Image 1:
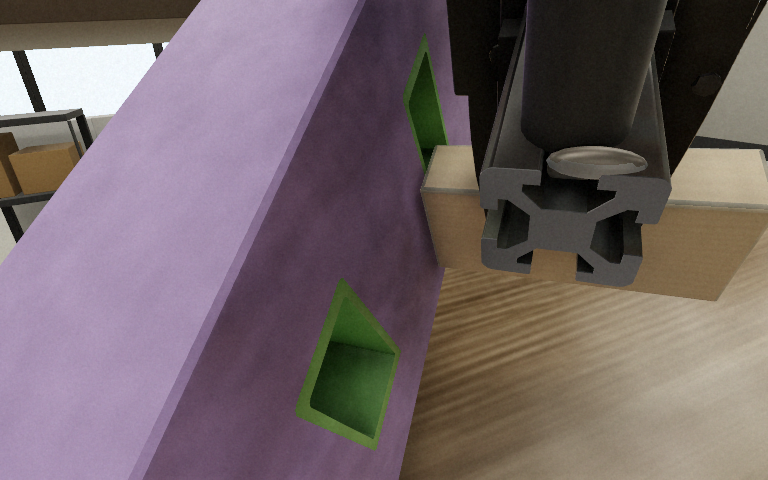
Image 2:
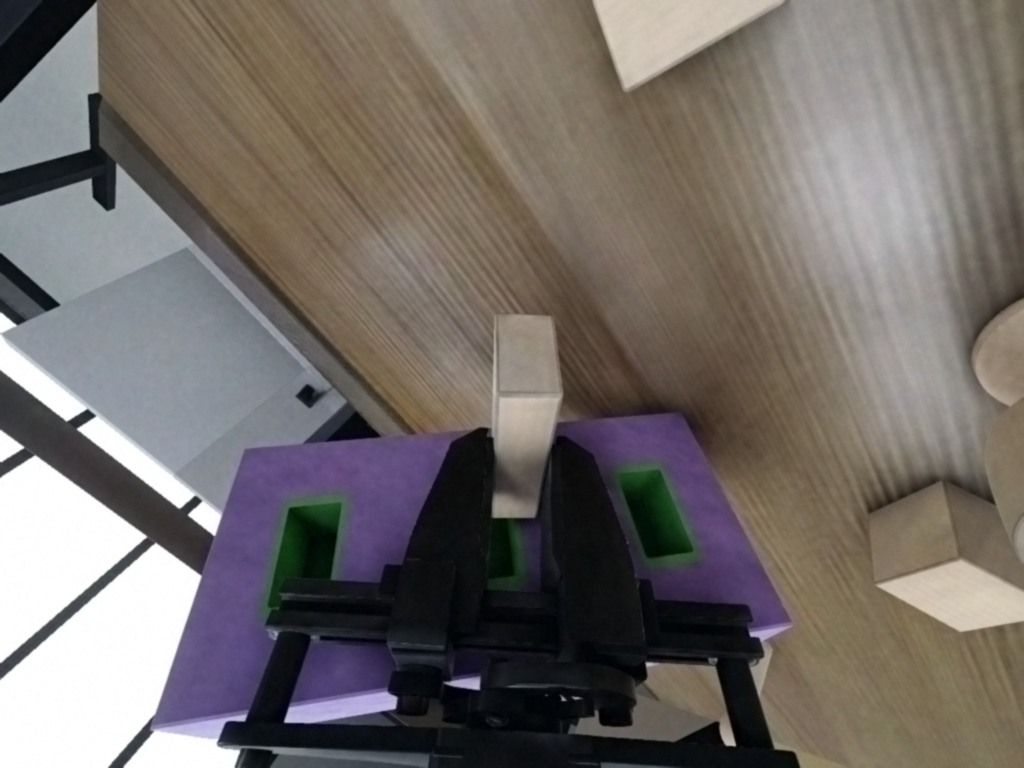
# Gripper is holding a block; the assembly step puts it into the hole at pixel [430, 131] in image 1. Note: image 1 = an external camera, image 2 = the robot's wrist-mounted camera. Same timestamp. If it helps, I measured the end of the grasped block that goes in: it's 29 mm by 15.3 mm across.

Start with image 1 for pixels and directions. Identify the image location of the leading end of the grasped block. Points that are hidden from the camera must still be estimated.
[436, 209]

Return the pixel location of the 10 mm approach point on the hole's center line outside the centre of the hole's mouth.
[475, 130]

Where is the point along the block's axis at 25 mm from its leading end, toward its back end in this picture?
[543, 216]

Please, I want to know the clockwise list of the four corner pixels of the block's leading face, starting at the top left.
[434, 142], [449, 223], [437, 267], [418, 190]

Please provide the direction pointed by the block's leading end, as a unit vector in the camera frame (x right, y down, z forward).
[-0.93, -0.10, 0.37]

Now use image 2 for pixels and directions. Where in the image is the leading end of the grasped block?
[512, 479]

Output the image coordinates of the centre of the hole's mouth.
[490, 529]

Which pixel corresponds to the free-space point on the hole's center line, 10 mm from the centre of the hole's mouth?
[490, 515]

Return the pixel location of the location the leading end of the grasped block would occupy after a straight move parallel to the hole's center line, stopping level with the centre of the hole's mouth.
[512, 480]

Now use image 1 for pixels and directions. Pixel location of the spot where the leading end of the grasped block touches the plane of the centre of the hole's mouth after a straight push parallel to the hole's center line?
[434, 209]

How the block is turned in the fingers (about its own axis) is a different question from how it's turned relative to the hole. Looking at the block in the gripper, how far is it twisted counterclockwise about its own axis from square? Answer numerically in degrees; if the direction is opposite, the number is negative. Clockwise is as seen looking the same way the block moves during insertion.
+4

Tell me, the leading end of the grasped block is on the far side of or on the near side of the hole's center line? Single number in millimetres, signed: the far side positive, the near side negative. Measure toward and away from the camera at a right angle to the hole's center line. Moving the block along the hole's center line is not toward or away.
+6.9

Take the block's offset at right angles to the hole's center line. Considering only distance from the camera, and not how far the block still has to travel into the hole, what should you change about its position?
Move it closer to the camera

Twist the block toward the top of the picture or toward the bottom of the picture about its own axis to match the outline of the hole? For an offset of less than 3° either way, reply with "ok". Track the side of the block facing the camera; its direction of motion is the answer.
Down

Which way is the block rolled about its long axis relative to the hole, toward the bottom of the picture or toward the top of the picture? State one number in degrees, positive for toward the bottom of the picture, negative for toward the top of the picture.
-7

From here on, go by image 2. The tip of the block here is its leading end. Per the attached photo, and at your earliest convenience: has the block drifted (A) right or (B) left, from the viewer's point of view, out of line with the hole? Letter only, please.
A

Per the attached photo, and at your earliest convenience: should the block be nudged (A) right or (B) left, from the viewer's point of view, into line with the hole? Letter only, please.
B
